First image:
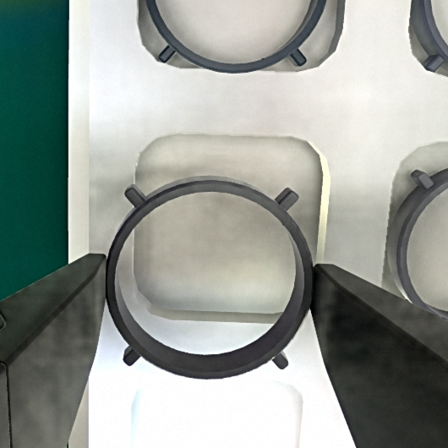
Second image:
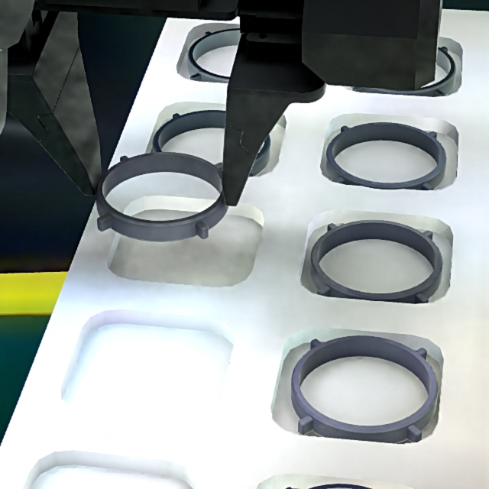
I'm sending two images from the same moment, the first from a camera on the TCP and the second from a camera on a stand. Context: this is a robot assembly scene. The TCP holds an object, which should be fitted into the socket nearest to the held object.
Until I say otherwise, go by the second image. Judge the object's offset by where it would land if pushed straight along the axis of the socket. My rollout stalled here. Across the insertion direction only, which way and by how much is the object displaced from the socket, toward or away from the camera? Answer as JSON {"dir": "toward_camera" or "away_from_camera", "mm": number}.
{"dir": "toward_camera", "mm": 3}
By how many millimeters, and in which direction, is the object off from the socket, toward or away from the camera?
3 mm toward the camera
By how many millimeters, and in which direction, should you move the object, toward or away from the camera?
3 mm away from the camera
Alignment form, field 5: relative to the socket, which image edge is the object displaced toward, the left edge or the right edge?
Left edge
